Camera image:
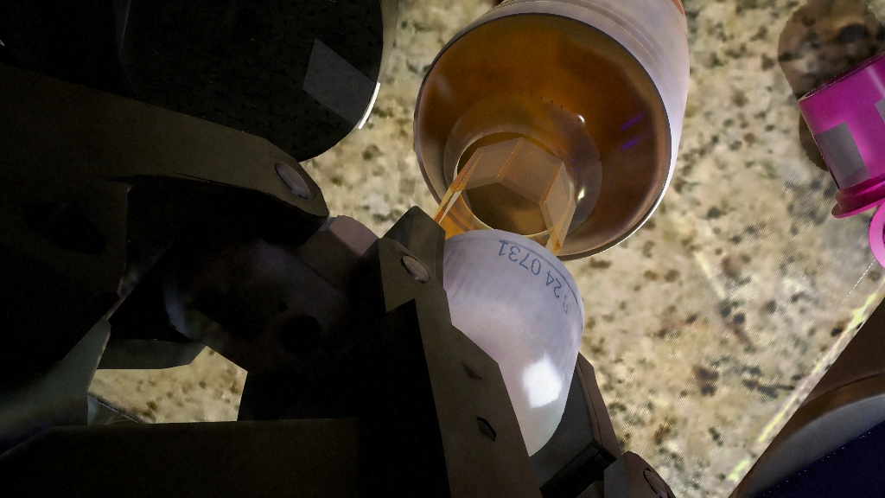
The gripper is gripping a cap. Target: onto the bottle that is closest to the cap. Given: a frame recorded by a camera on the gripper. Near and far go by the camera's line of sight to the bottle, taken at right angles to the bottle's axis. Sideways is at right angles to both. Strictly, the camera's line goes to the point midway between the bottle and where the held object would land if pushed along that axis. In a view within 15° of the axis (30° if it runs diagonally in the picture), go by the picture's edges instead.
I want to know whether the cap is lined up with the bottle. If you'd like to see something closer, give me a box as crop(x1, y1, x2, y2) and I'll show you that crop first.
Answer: crop(270, 60, 640, 430)
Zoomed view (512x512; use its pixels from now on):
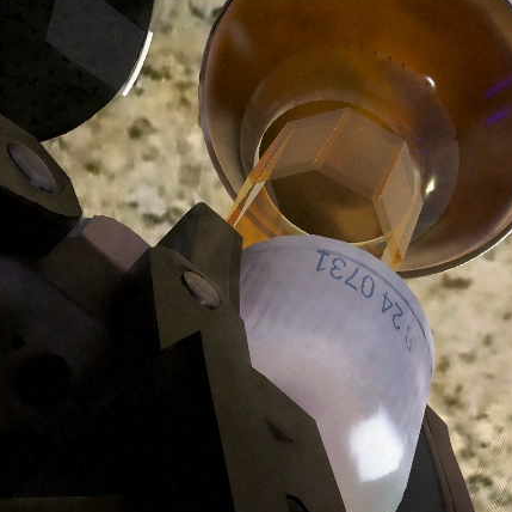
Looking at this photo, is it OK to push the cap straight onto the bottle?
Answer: No. Move the cap 6.2 mm left and 1.8 mm to the near side. Then guide it straight on.
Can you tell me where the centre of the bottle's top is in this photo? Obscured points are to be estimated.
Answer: (308,247)
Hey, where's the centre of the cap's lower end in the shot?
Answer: (311,347)
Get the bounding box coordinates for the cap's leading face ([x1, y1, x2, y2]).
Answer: [194, 234, 434, 451]
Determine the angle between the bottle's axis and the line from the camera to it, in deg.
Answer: 27°
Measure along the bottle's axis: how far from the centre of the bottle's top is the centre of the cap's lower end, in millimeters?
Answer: 20.4 mm
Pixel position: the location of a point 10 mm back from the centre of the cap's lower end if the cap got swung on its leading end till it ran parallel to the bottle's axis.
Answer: (292,387)
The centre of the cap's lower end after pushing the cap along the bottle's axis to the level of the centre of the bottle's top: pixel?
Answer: (343,277)
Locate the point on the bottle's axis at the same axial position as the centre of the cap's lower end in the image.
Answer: (272,313)
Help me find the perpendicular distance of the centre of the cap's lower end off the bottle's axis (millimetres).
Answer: 6.4 mm
